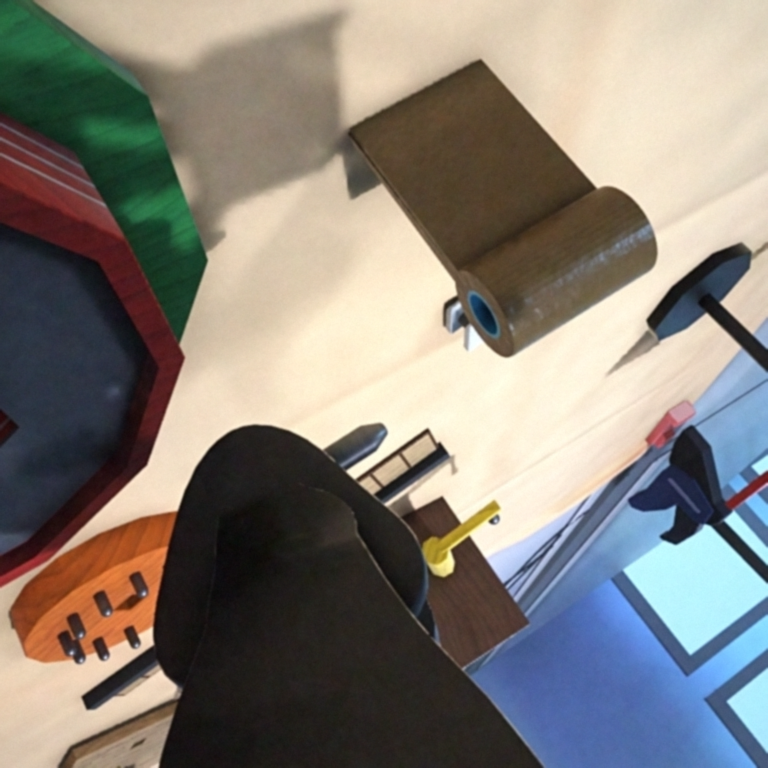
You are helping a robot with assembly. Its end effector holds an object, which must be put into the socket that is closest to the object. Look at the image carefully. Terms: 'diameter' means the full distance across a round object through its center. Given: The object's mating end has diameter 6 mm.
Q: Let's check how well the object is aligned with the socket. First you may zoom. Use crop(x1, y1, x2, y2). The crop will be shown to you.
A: crop(290, 220, 610, 540)
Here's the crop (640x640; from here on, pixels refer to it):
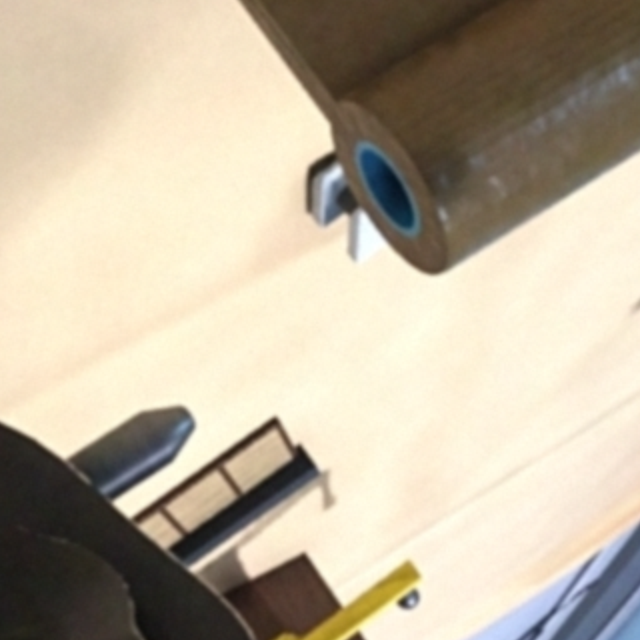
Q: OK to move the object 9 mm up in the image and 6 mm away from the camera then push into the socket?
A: Yes. It's already straight, so go ahead.
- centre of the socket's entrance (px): (387, 189)
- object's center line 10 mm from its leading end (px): (104, 470)
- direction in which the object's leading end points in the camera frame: [0.83, -0.52, 0.21]
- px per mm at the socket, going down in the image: 9.4
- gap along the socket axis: 32 mm
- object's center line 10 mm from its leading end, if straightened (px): (103, 468)
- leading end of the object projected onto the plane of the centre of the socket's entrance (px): (449, 254)
